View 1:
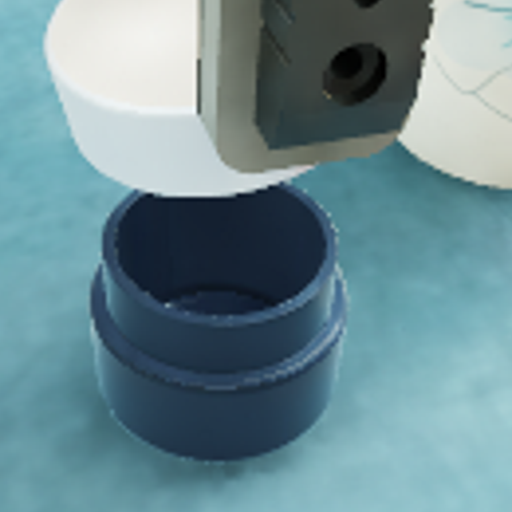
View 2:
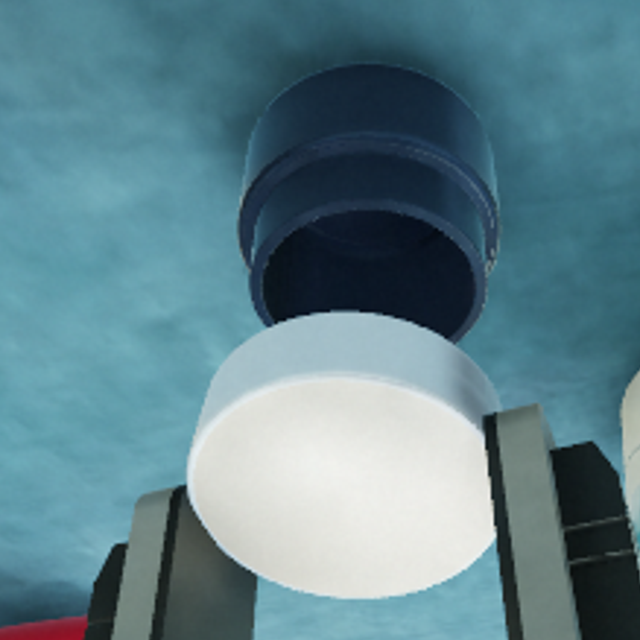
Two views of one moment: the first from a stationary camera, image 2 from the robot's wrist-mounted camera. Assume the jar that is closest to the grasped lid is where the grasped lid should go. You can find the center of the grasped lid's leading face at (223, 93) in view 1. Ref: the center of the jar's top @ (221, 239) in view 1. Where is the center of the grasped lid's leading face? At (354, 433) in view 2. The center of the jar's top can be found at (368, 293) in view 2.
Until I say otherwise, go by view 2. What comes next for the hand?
Tilt the grasped lid's tail end 3° right and 10° farther from the camera, pivoting on its leading end. Shift the grasped lid 1.7 mm right. Then slide it straight on.
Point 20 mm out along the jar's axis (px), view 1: (223, 128)
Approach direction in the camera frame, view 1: [-0.06, 0.66, 0.75]
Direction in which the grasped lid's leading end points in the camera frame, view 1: [0.12, 0.62, 0.77]
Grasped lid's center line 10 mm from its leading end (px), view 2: (348, 487)
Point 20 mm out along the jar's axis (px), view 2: (367, 396)
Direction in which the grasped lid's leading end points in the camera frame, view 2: [0.04, -0.65, 0.76]
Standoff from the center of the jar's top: 26.6 mm
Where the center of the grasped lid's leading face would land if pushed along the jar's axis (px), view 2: (357, 293)
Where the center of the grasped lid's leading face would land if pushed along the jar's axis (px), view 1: (220, 246)
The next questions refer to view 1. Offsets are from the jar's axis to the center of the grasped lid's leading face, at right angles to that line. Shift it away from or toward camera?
Away
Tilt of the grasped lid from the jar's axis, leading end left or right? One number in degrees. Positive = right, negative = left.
11
